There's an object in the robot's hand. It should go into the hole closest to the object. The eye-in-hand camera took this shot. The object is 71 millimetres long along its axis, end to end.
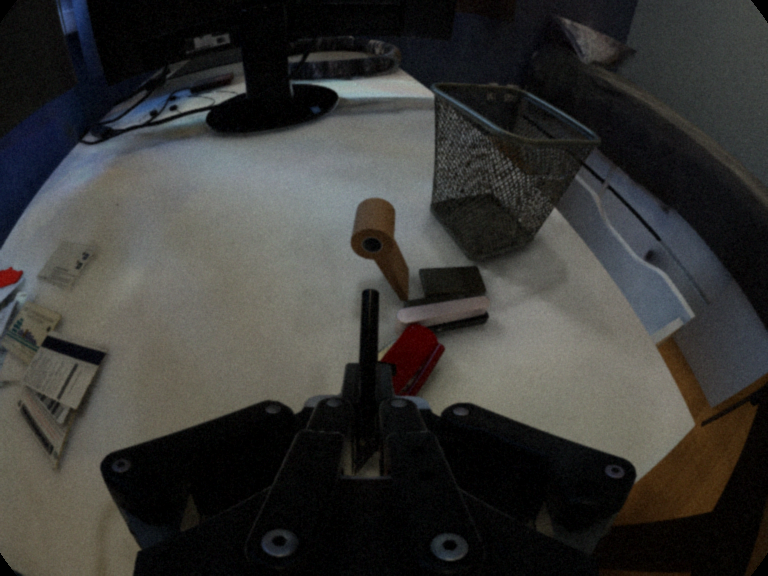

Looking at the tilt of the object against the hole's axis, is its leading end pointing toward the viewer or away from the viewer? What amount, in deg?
Toward, 11°

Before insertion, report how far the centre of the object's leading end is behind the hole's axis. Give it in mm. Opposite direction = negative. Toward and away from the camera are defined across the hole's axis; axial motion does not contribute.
+6

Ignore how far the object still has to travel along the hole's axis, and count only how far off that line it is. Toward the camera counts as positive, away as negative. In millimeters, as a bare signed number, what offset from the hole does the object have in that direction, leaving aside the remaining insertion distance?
-6

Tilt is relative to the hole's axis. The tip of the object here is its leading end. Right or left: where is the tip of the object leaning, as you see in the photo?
left

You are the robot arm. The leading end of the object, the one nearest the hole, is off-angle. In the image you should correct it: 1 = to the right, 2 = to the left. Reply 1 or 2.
1
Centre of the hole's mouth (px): (372, 245)
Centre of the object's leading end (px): (370, 292)
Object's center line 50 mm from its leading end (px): (367, 392)
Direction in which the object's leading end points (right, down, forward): [0.01, -0.90, 0.44]
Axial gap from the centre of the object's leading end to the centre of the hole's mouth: 27 mm
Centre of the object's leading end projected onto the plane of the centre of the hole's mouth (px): (374, 253)
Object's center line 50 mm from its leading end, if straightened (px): (361, 386)
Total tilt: 12°
